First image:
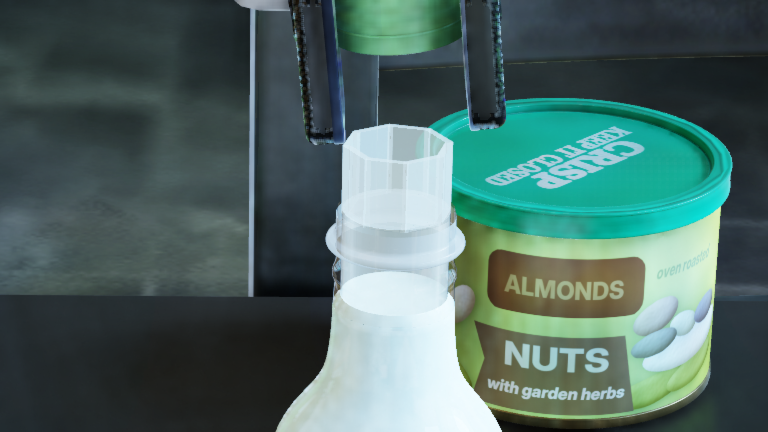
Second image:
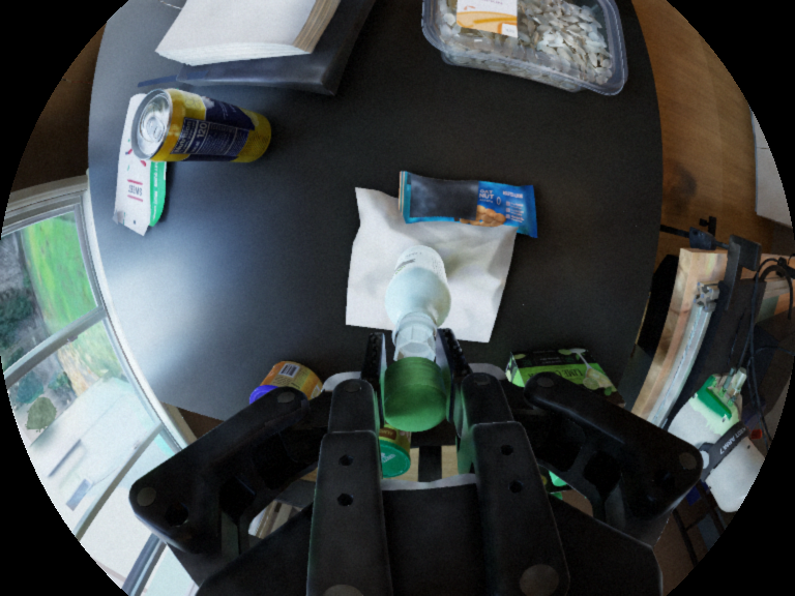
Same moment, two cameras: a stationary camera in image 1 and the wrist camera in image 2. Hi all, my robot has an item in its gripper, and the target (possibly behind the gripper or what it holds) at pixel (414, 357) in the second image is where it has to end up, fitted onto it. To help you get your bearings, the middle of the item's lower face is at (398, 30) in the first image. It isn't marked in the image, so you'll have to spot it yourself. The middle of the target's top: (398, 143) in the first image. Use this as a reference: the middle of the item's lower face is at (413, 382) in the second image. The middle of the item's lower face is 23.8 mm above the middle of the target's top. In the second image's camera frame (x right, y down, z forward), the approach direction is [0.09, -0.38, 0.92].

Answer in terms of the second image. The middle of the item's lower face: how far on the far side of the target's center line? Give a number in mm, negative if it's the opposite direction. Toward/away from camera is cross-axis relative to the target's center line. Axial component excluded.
-4.0
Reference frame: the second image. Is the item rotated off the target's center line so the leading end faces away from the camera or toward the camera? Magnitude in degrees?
1.4 degrees away
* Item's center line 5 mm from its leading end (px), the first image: (396, 4)
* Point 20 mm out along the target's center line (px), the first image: (401, 42)
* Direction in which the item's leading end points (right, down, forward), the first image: [0.07, 0.91, 0.40]
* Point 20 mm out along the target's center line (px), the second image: (412, 383)
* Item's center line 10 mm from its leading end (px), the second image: (414, 398)
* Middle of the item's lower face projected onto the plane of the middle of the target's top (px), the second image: (415, 350)
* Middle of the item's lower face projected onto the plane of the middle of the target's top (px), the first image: (395, 151)
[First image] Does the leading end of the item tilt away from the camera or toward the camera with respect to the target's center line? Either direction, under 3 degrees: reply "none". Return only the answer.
none
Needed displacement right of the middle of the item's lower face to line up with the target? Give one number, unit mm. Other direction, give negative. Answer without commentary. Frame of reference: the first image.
0.5
